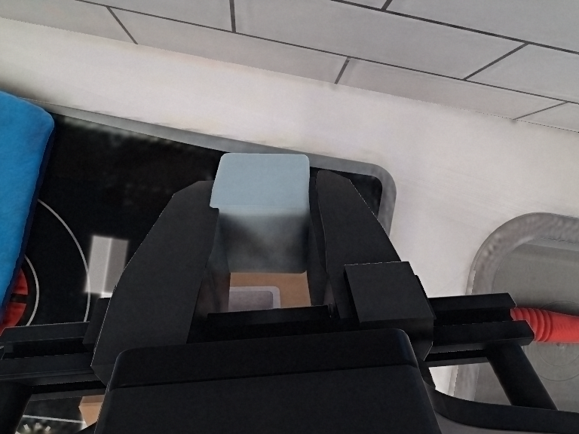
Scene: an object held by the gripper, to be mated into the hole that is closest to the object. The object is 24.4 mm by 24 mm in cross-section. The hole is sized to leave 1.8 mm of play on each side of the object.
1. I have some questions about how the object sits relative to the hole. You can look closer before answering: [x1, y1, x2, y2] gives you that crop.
[140, 110, 460, 430]
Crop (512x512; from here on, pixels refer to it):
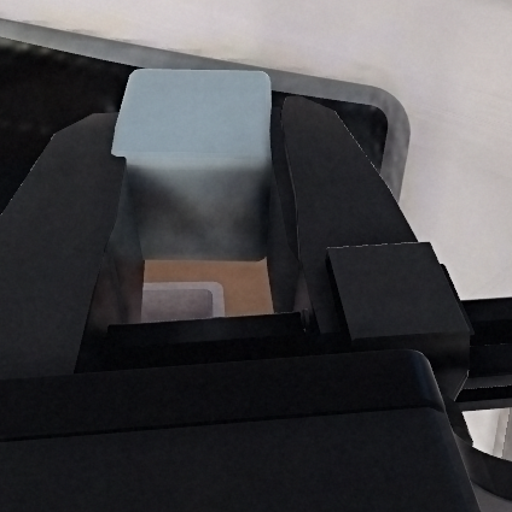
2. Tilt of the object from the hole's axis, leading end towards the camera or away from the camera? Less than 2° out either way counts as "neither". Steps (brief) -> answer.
Leading end at (201, 212)
20 mm back along its center line: (195, 130)
If it were straight, that would be at (202, 116)
The difference has a component of 11.5 px towards the camera
At about 2.77 px/mm, that's 11.5 / 2.77 = 4.2 mm
Its rear end leans asin(4.2 / 20) = 12° that way, so its leading end points away from the camera
Final answer: Away
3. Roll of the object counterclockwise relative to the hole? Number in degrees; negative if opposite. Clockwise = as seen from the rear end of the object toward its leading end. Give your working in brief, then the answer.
Across its leading end, its midline runs from (136, 211) to (266, 214)
Matched to the hole, that would run from (135, 216) to (265, 209)
So it's rolled about 5° clockwise
Final answer: -5
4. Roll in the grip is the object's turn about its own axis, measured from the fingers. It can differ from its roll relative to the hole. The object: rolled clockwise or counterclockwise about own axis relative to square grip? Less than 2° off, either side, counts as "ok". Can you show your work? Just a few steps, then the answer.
Across its leading end, its midline runs from (136, 211) to (266, 214)
Square in the fingers, that would run from (135, 217) to (265, 208)
So it's rolled about 6° clockwise
Final answer: Clockwise
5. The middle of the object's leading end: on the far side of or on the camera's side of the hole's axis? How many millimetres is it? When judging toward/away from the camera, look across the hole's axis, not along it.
Far side, 0.1 mm
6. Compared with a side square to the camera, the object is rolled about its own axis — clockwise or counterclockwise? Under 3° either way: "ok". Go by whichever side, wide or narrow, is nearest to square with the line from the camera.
Clockwise
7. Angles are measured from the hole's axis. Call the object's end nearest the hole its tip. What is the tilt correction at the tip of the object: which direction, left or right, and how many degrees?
Left, 4°
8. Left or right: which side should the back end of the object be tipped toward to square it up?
Right
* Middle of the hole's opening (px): (148, 335)
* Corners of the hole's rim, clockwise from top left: (90, 291), (212, 288), (217, 387), (70, 392)
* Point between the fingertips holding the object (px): (194, 149)
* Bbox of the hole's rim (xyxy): [70, 288, 217, 392]
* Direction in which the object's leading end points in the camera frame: [0.00, 0.72, 0.69]
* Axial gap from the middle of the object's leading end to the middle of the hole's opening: 31.4 mm
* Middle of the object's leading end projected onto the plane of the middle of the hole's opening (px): (199, 332)
